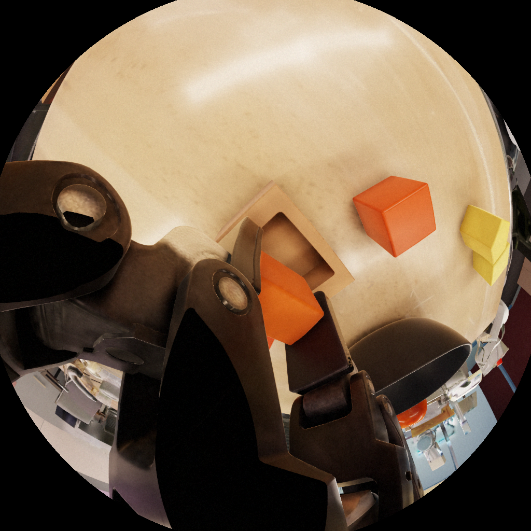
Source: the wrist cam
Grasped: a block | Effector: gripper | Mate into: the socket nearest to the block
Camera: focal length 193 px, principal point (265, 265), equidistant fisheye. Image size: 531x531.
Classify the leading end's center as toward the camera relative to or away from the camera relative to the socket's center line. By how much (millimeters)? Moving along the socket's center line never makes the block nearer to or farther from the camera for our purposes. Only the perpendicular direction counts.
Away, 2.4 mm
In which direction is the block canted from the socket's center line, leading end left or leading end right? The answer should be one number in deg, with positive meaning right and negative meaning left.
-7.5
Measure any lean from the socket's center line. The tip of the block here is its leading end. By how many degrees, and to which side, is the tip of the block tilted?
7.5° to the left
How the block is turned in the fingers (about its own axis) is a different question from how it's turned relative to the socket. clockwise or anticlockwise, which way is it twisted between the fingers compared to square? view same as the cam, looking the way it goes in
anticlockwise
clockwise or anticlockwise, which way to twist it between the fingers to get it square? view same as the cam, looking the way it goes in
clockwise
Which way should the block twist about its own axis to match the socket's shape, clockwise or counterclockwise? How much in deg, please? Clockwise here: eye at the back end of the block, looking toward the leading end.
Clockwise, 10.5°
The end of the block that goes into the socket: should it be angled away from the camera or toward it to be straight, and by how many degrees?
Toward the camera, 4.8°
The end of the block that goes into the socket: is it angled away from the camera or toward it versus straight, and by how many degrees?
Away from the camera, 4.8°
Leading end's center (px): (260, 274)
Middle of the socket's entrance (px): (291, 261)
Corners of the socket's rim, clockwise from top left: (240, 247), (280, 210), (335, 273), (299, 300)
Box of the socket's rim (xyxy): [240, 210, 335, 300]
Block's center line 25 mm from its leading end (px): (268, 306)
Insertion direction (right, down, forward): [-0.02, -0.48, 0.88]
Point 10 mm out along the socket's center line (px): (294, 272)
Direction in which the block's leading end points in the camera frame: [-0.14, -0.39, 0.91]
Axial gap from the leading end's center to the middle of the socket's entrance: 4.0 mm
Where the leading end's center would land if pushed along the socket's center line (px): (260, 269)
